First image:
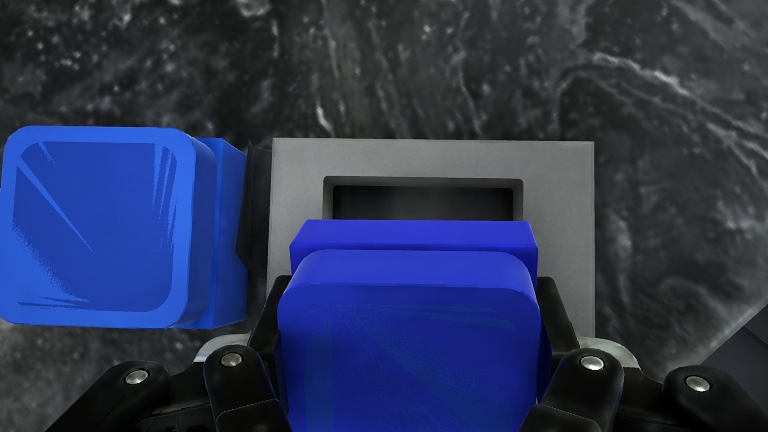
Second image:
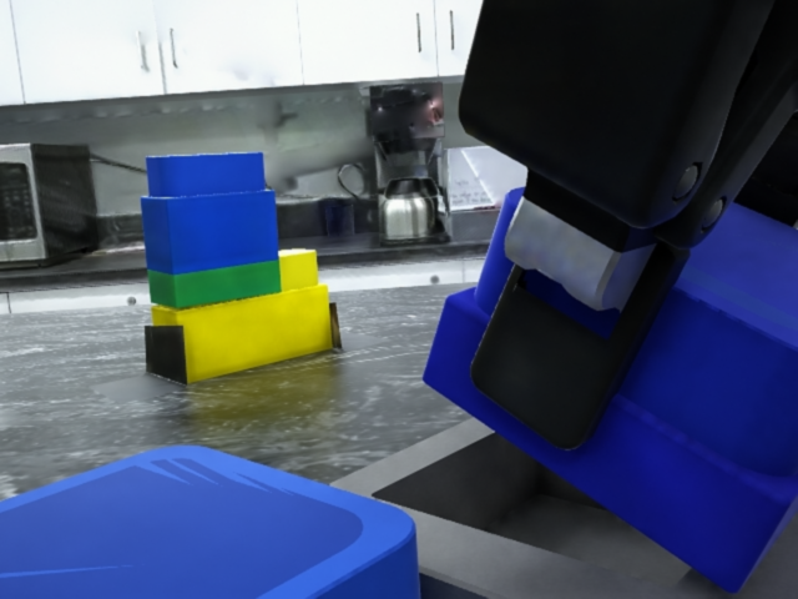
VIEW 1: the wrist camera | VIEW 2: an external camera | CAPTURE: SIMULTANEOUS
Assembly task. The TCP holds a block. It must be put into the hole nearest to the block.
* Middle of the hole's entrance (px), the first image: [420, 277]
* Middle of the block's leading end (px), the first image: [416, 320]
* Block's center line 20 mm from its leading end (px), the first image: [412, 357]
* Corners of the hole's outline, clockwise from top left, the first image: [323, 175], [523, 178], [522, 384], [316, 376]
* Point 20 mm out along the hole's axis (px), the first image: [420, 277]
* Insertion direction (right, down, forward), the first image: [0.06, 0.09, 0.99]
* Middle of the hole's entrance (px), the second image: [585, 476]
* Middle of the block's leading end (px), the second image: [639, 416]
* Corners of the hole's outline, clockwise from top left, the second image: [367, 495], [535, 411], [797, 458], [671, 588]
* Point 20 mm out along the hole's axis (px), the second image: [582, 384]
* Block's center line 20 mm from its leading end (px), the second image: [678, 330]
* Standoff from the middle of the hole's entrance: 15.5 mm
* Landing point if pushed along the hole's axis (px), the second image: [640, 491]
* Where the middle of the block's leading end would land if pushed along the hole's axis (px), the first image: [416, 317]
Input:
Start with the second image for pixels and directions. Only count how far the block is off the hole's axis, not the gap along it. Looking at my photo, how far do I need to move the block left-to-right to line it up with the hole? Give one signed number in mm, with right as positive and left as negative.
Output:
-10.8 mm
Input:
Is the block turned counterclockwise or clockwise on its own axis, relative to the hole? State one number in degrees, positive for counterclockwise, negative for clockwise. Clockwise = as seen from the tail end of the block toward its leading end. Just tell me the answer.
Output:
1
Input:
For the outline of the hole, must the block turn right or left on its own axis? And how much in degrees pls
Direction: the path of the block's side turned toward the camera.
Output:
1 degree left
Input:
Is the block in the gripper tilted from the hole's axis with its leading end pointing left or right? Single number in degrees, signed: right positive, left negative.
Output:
-21
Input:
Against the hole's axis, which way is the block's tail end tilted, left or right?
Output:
Right
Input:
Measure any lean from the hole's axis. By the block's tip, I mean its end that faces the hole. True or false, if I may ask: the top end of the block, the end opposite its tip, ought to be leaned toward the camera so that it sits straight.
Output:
False
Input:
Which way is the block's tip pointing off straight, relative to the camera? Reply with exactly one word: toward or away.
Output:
away
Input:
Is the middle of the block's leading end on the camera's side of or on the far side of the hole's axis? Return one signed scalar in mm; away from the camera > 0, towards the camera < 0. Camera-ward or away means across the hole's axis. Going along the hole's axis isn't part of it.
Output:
-6.7
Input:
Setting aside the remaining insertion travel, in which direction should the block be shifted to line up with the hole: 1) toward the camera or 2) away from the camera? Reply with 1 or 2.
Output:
2
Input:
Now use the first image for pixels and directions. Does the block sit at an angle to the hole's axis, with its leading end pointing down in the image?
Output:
No
